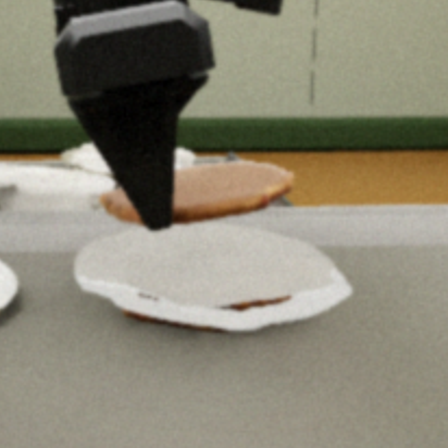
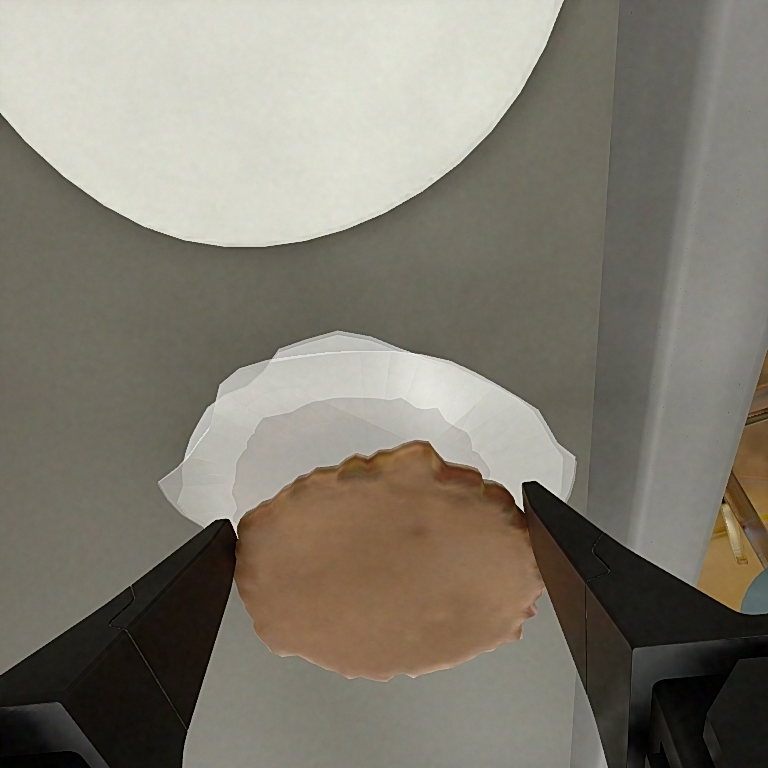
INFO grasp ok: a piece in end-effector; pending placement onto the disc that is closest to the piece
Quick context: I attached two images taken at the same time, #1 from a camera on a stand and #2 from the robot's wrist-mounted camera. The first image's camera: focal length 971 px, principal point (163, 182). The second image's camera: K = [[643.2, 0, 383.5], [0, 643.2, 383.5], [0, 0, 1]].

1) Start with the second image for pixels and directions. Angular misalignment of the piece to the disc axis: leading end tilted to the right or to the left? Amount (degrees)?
right, 1°
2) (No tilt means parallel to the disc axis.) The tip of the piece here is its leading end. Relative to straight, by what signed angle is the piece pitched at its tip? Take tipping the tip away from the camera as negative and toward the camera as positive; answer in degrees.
-10°
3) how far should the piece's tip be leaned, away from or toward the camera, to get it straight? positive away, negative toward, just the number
-10°
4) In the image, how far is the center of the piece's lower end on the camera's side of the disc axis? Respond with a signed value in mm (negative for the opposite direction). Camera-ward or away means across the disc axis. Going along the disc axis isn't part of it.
5.3
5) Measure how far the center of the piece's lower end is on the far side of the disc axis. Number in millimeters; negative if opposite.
-5.3
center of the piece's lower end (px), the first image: (195, 198)
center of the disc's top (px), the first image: (204, 257)
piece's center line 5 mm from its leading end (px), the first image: (194, 189)
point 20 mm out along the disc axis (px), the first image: (205, 219)
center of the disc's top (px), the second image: (367, 499)
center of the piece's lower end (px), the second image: (385, 567)
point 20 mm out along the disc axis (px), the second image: (366, 551)
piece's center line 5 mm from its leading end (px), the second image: (385, 580)
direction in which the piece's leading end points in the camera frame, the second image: [0.01, -0.55, 0.84]
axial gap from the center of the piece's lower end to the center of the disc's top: 28.8 mm
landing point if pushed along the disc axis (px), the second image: (385, 489)
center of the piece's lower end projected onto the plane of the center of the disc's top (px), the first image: (194, 253)
